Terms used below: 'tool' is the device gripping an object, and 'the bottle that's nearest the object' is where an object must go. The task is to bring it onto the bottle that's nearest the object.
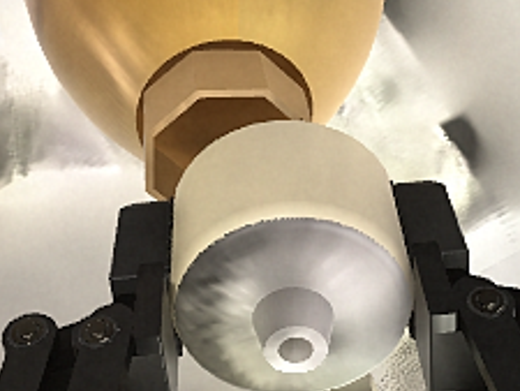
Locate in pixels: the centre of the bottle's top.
(229, 161)
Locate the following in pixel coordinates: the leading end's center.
(283, 208)
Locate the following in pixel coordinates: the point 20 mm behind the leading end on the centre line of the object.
(290, 293)
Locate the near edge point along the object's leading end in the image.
(268, 116)
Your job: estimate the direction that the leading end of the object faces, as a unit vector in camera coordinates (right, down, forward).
[-0.01, -0.43, 0.90]
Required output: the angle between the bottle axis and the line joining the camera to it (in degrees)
37
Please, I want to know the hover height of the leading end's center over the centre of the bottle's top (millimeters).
10.5
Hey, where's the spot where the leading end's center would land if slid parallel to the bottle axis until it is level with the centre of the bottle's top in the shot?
(275, 169)
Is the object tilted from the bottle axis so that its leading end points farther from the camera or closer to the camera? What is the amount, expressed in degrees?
1 degree farther
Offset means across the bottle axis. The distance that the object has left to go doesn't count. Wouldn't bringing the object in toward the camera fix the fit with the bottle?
Yes
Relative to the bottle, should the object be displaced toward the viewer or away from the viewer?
Toward the viewer
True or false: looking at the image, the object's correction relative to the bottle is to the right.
False
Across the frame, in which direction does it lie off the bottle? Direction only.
right
